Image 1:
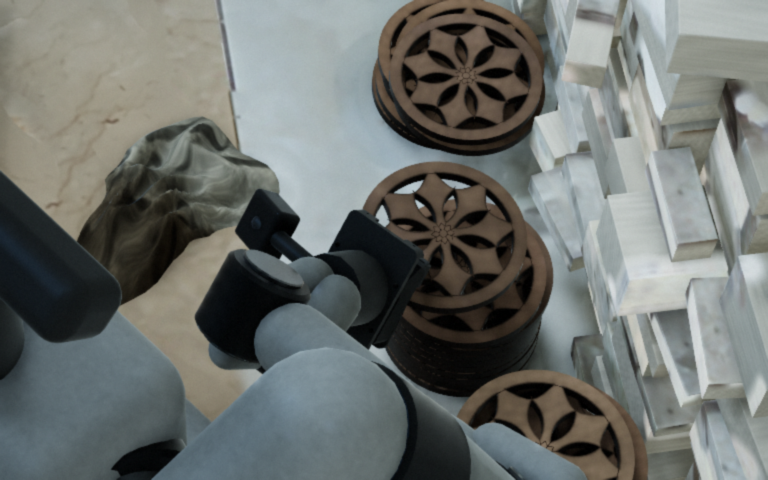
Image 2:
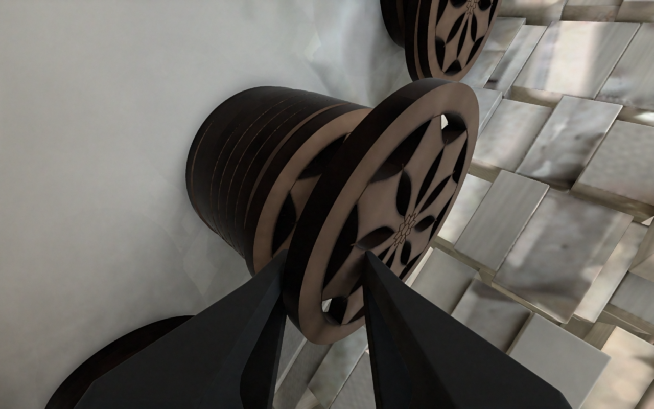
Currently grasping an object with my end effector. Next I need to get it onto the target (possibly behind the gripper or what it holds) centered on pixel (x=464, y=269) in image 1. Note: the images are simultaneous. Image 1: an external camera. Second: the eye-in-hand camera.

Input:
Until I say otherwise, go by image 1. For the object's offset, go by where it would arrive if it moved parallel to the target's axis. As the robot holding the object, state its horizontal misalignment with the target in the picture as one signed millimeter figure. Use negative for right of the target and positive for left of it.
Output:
+22.2 mm

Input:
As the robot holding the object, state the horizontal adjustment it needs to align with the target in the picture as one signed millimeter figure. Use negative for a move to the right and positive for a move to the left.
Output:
-22.2 mm

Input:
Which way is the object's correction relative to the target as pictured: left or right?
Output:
Right

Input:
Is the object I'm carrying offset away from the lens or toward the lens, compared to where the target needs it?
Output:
It's offset away from the lens.

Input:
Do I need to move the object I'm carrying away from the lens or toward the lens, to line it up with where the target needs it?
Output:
I need to move it toward the lens.

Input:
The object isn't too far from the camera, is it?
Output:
Yes, it is.

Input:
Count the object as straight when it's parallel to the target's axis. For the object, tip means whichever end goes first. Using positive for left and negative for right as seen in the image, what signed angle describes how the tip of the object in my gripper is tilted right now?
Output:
2°

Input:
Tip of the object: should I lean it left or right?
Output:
Right.
